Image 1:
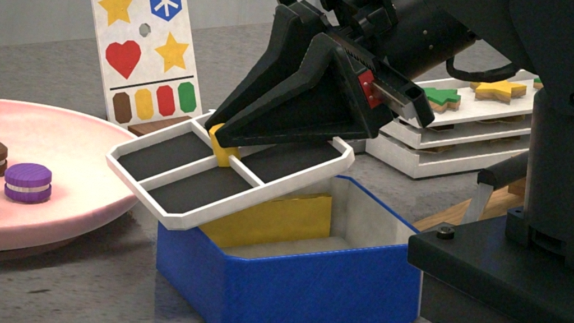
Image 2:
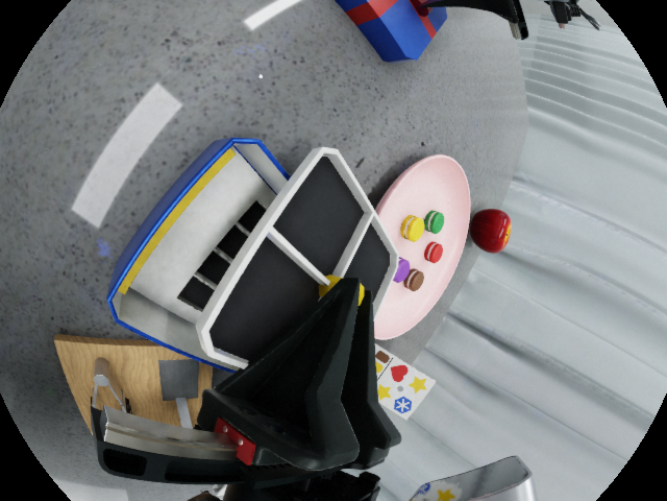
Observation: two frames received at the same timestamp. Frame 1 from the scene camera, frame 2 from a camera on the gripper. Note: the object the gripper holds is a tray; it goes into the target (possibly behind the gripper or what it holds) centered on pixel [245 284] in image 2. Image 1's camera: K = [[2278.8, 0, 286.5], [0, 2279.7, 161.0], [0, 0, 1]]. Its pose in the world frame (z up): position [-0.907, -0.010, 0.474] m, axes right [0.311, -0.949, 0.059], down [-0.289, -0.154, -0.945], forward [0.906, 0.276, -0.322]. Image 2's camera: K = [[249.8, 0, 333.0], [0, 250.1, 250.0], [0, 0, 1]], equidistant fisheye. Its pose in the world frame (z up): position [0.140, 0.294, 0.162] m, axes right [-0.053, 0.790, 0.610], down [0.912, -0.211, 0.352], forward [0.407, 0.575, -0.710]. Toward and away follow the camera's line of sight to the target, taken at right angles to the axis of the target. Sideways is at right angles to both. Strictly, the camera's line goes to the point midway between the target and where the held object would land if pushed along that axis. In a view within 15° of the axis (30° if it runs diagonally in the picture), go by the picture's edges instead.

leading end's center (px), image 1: [229, 165]
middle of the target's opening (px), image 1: [291, 214]
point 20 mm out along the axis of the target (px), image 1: [293, 179]
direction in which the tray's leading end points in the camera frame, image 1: [0.18, 0.88, 0.43]
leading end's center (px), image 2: [323, 286]
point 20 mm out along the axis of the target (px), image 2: [259, 303]
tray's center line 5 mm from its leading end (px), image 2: [329, 288]
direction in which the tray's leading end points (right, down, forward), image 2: [-0.75, -0.12, 0.65]
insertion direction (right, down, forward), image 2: [-0.61, -0.35, 0.71]
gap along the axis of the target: 21.2 mm
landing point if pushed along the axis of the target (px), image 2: [303, 270]
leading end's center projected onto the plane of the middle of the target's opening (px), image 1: [227, 202]
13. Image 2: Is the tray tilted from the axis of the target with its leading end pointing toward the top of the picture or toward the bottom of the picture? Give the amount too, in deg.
down, 15 degrees
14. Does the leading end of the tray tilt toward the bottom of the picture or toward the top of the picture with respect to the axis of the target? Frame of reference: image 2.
down
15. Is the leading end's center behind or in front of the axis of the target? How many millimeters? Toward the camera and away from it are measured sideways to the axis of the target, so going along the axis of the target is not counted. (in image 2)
behind, 22.7 mm
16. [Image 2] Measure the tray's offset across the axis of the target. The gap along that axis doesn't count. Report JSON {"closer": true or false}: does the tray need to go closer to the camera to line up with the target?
{"closer": true}
